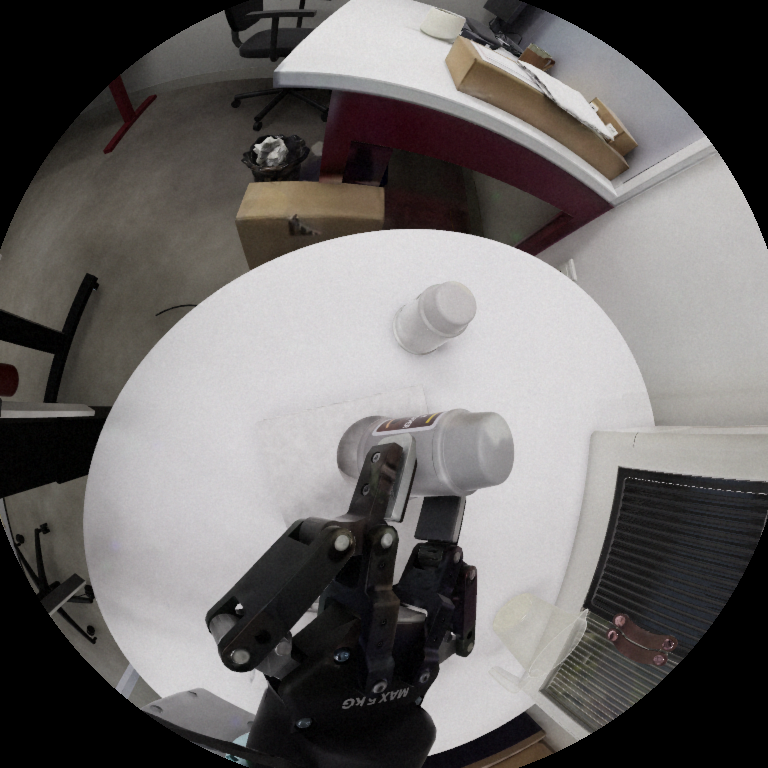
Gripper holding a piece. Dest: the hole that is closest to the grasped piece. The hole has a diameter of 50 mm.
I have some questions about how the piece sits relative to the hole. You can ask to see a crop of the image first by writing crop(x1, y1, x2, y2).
crop(290, 360, 540, 610)
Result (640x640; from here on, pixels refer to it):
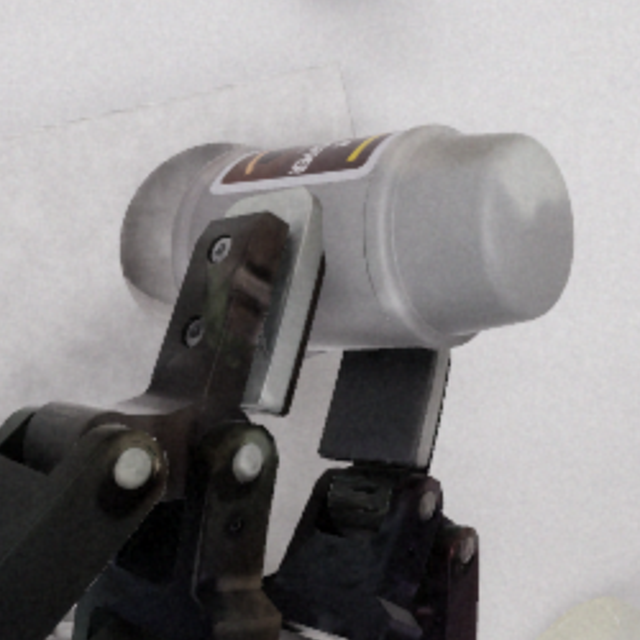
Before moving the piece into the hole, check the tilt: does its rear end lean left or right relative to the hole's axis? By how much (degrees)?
Right, 24°
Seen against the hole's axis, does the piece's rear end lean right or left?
Right
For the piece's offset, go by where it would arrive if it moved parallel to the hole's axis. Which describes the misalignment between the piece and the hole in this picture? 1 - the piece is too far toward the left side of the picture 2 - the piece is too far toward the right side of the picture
2
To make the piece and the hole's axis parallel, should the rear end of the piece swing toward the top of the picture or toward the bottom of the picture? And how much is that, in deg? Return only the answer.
Down, 9°
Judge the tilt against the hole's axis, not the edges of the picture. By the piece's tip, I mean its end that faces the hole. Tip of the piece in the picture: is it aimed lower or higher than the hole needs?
lower
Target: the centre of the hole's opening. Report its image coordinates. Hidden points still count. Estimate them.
[223, 246]
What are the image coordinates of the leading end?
[254, 251]
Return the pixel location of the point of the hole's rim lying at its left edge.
[118, 249]
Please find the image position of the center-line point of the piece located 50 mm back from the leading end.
[447, 241]
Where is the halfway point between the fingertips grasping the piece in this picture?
[343, 247]
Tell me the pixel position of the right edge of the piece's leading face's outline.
[326, 246]
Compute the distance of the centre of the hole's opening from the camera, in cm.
17.3 cm
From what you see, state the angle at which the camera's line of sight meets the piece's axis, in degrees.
40°
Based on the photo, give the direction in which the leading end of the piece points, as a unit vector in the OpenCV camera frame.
[-0.63, 0.22, 0.74]
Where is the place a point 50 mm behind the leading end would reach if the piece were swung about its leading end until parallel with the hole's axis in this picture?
[345, 308]
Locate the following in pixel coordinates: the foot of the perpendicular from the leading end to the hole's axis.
[243, 260]
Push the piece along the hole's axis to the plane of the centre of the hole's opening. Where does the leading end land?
[234, 238]
